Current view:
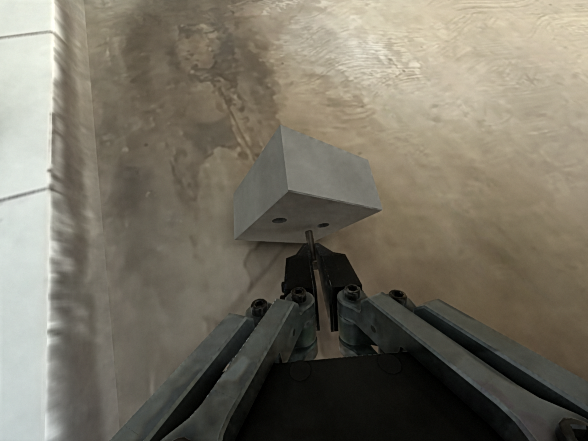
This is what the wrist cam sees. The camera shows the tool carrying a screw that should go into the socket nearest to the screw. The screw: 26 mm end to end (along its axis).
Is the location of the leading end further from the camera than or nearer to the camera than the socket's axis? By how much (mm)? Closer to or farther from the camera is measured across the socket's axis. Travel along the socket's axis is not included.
Unclear from this view: somewhere between 7 mm nearer and 3 mm further. I'd look again from closer, or from another side.
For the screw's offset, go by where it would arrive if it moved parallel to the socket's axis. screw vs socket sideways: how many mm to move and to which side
10 mm, right
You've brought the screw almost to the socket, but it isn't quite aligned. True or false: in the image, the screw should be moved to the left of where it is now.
False
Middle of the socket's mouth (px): (322, 225)
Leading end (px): (308, 231)
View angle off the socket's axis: 72°
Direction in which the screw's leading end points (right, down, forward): [-0.12, -0.93, 0.34]
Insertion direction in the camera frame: [-0.12, -0.93, 0.35]
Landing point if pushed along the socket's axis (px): (308, 226)
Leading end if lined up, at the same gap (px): (323, 229)
